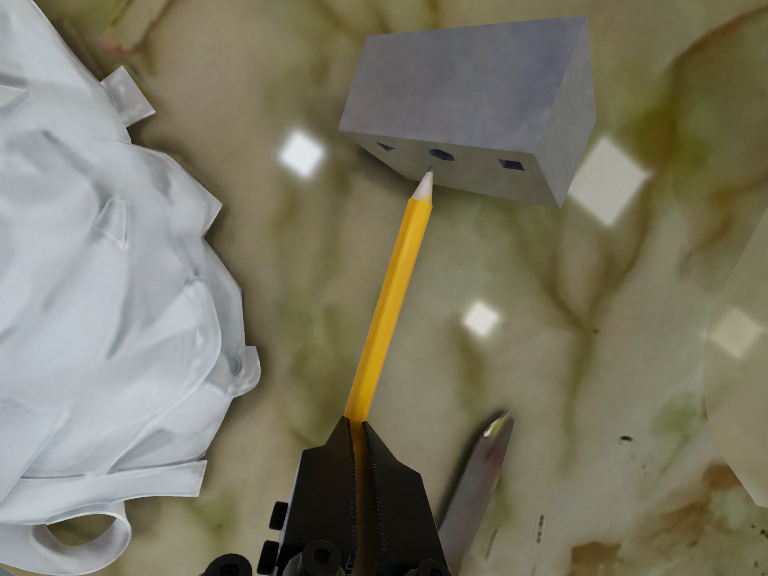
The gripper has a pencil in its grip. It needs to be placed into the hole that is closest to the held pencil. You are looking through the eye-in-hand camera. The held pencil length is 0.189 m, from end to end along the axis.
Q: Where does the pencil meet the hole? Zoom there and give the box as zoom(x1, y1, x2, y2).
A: zoom(370, 120, 510, 260)
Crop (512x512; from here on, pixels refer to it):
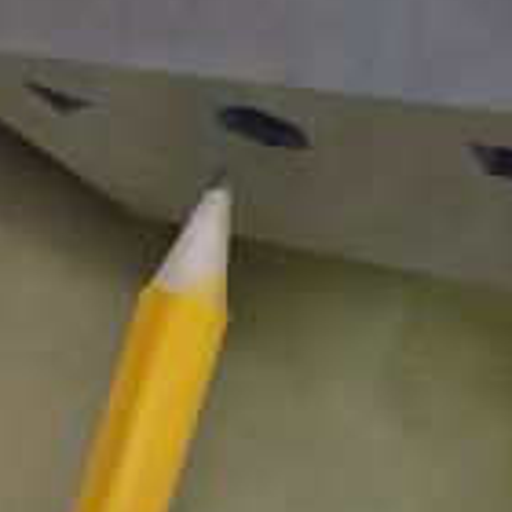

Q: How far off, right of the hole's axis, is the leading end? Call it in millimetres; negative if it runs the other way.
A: -1.6

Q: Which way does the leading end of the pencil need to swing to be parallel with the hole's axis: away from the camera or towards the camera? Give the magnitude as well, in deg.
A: away, 1 degree

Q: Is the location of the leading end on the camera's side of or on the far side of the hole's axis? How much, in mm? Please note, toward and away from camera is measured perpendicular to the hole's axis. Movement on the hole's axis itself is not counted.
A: camera's side, 0.7 mm

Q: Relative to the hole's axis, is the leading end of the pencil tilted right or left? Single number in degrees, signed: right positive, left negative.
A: -2

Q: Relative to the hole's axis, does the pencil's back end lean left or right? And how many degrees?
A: right, 2 degrees
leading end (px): (226, 169)
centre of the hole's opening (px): (261, 128)
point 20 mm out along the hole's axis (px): (181, 356)
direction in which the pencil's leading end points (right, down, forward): [0.29, -0.95, -0.14]
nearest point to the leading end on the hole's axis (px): (244, 177)
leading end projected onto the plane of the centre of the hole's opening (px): (244, 119)
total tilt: 3 degrees
